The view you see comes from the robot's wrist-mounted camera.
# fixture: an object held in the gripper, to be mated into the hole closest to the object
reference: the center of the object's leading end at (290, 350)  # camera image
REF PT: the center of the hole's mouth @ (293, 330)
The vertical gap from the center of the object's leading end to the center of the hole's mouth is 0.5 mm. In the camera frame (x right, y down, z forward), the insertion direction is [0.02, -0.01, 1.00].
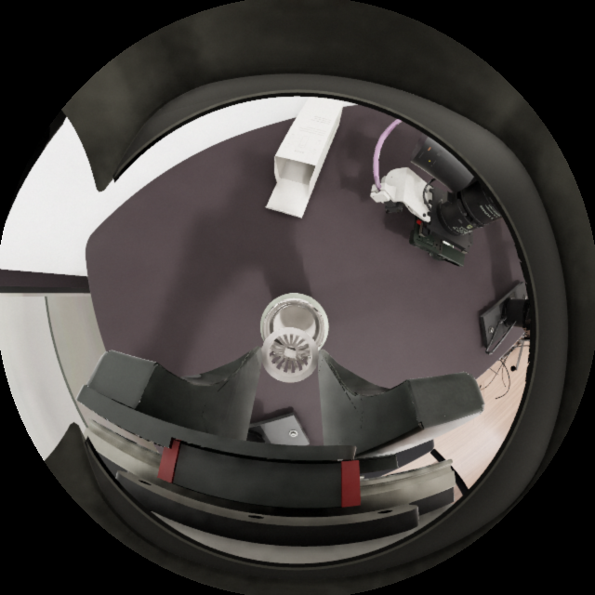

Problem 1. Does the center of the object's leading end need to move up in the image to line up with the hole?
yes
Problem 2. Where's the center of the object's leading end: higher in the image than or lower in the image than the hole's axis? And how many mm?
16.1 mm lower
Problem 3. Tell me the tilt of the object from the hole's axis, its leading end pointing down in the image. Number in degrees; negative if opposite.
1
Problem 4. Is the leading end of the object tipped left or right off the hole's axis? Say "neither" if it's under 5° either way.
neither
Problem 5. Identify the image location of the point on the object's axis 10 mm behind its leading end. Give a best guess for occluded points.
(290, 353)
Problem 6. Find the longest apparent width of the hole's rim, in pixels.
60
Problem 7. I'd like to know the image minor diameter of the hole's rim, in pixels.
58
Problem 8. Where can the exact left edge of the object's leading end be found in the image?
(271, 350)
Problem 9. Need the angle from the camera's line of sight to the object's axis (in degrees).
15
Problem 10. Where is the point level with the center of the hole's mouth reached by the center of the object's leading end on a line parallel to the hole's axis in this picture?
(290, 350)
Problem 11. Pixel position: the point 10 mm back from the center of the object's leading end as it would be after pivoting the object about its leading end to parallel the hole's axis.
(289, 353)
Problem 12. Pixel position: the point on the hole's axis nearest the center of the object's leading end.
(293, 330)
